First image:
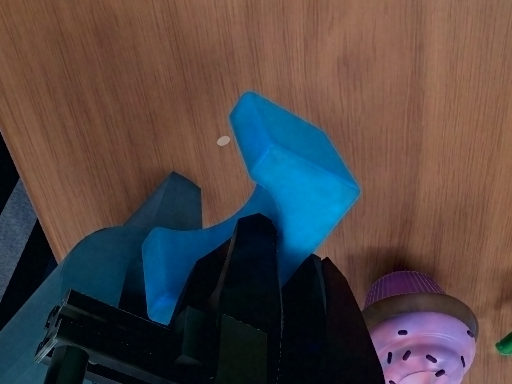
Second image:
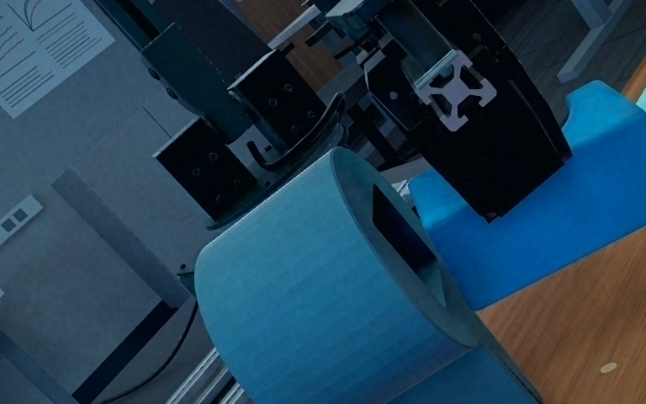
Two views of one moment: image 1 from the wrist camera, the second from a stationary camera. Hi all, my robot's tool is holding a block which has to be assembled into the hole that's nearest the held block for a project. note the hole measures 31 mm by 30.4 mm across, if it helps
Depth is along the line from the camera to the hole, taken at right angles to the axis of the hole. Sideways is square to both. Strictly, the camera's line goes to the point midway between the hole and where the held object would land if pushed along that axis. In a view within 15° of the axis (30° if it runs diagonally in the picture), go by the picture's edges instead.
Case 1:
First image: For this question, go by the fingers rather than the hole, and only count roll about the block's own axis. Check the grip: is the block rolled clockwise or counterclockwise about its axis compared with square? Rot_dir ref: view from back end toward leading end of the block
counterclockwise

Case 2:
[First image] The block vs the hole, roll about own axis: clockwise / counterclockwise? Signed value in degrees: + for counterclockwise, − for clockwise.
8

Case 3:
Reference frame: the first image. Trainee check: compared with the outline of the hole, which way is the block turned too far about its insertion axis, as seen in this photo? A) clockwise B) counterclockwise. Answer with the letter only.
B

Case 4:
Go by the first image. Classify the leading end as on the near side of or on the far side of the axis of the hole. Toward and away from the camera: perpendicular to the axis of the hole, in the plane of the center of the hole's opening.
far side

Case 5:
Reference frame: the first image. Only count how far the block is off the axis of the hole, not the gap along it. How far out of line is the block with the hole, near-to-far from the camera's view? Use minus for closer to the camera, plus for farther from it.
+5.3 mm

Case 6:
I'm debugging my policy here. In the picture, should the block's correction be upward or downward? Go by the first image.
Downward

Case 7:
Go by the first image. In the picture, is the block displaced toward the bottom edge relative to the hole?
No

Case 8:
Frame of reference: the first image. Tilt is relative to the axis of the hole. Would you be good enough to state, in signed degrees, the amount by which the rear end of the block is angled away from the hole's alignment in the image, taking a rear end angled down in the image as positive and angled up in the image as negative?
-9°

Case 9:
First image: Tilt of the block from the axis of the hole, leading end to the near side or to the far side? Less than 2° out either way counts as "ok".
near side

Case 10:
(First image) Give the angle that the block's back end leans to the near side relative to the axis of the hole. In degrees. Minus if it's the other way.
-7

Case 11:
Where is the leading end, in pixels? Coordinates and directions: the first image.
(186, 297)

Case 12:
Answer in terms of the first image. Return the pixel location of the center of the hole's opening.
(166, 319)

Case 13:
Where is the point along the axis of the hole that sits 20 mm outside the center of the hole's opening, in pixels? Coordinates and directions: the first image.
(209, 281)

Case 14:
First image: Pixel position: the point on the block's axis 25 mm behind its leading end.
(234, 235)

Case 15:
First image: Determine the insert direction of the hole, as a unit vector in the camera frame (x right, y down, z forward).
[-0.64, 0.60, 0.48]

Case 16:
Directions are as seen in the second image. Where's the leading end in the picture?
(437, 245)

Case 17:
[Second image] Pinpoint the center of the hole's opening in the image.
(408, 242)

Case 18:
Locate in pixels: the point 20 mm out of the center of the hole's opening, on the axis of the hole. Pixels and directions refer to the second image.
(468, 200)

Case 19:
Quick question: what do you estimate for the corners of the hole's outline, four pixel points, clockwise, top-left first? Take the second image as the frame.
(373, 181), (437, 258), (446, 310), (372, 223)

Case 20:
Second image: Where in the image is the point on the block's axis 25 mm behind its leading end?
(522, 203)

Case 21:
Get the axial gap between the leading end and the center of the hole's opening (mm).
6.1 mm

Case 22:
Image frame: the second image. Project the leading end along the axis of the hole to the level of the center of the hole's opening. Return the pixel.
(419, 258)

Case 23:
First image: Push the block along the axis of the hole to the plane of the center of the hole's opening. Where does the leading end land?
(174, 308)

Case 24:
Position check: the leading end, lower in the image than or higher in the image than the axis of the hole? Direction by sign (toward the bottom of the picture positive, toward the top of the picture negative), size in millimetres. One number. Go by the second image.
5.3
